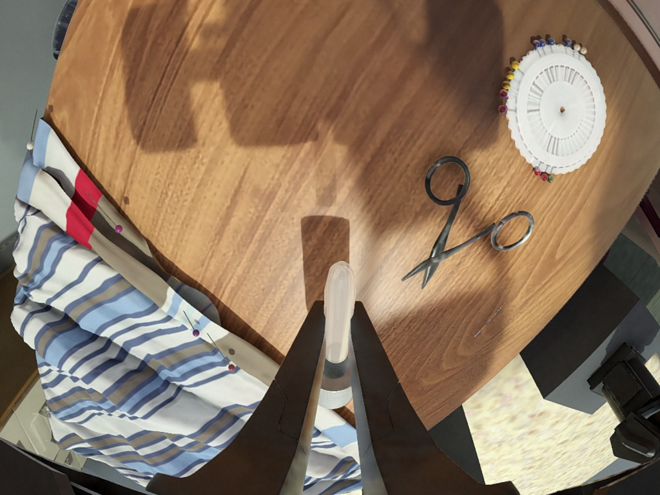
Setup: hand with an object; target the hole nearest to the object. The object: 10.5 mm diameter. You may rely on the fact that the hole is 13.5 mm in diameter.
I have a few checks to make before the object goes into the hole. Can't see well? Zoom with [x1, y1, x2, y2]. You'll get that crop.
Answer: [290, 300, 400, 410]
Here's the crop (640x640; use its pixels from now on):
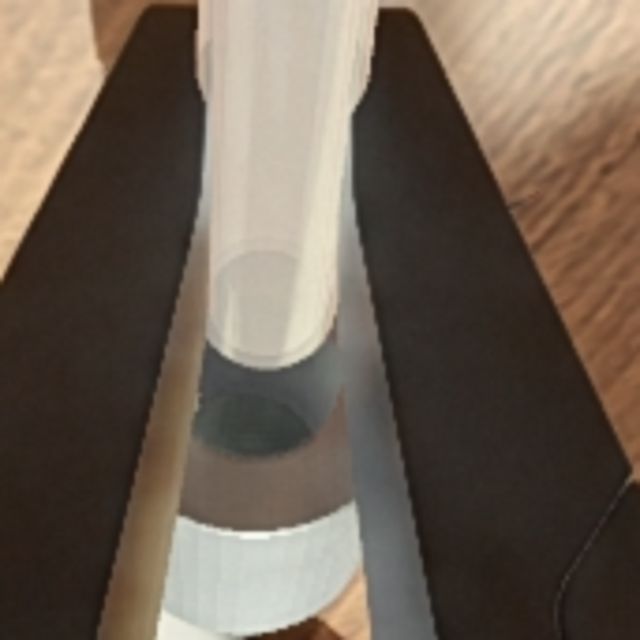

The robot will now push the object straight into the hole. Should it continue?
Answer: No. Move the object 3.6 mm toward the camera. Then slide it straight in.

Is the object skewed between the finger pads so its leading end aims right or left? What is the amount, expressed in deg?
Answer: Left, 0.8°

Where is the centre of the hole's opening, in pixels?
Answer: (253, 375)

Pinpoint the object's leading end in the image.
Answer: (265, 302)

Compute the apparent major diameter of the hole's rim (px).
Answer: 175 px

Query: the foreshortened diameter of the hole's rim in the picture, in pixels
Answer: 163 px

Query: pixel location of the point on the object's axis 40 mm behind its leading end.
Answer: (282, 77)

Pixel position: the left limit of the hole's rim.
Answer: (166, 367)

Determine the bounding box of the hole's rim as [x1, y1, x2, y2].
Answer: [166, 295, 340, 458]

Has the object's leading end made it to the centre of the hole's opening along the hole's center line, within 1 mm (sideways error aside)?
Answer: No

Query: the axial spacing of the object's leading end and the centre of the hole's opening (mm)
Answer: 7.6 mm

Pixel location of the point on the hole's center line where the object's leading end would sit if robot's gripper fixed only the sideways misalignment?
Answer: (256, 345)

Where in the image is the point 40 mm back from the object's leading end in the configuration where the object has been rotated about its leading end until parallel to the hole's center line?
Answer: (287, 67)

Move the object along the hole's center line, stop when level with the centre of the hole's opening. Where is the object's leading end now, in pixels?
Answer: (262, 333)
